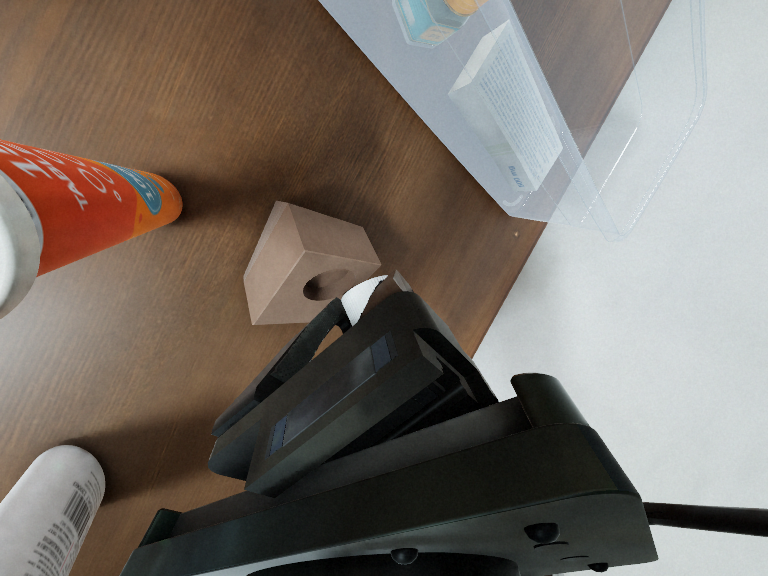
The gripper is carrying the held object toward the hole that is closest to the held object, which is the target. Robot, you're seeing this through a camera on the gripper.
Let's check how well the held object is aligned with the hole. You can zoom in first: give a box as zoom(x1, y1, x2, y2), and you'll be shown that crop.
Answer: zoom(280, 190, 450, 360)
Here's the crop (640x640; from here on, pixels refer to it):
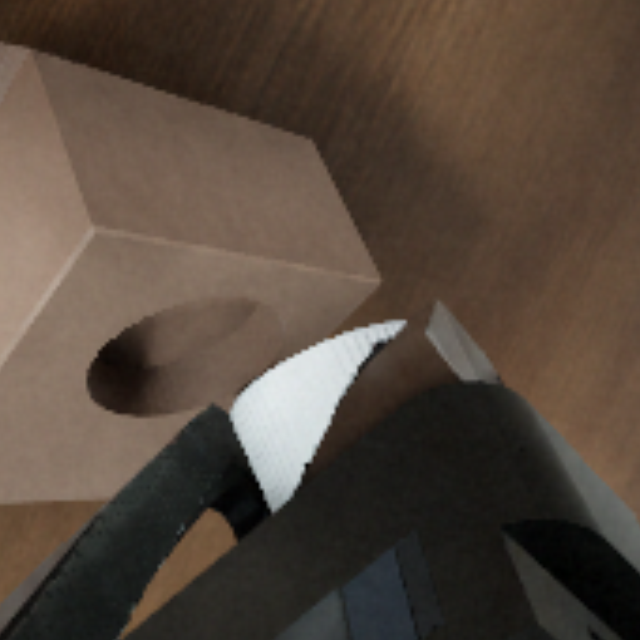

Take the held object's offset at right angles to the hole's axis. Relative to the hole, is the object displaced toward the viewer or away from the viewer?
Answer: Toward the viewer

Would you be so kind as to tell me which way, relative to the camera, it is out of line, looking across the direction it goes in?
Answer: Toward the camera

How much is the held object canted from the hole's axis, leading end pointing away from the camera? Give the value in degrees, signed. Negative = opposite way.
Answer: -10
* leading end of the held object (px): (330, 376)
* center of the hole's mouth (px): (189, 360)
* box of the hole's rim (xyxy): [86, 297, 285, 416]
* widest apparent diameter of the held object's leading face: 213 px
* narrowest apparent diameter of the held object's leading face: 62 px
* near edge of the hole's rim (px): (161, 310)
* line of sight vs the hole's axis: 60 degrees
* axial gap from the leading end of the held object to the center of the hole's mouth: 15.0 mm
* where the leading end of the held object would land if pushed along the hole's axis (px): (293, 293)
